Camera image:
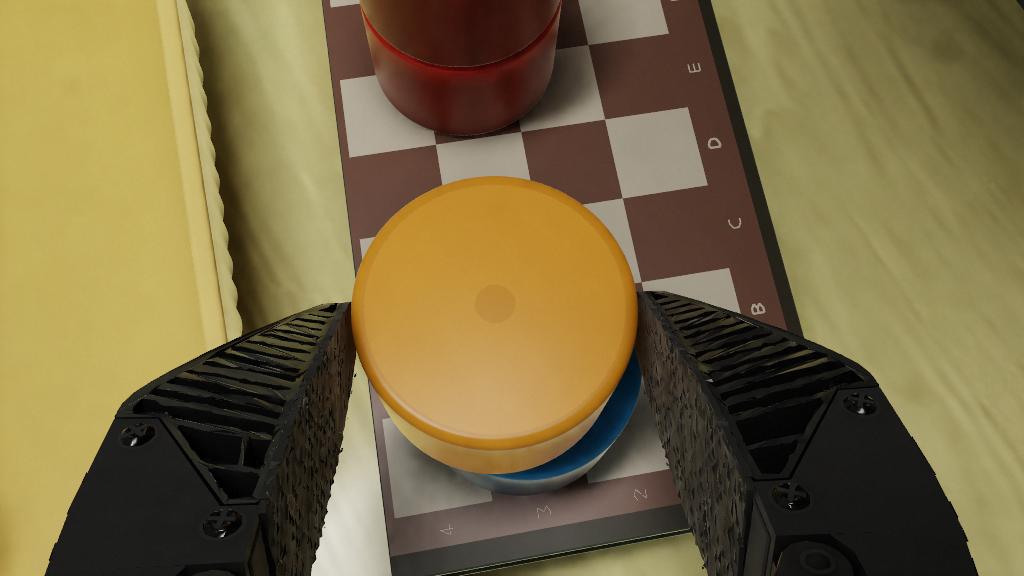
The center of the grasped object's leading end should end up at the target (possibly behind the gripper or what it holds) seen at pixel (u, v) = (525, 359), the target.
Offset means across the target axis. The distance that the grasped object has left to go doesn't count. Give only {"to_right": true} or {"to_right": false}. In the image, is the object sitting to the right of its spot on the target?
{"to_right": false}
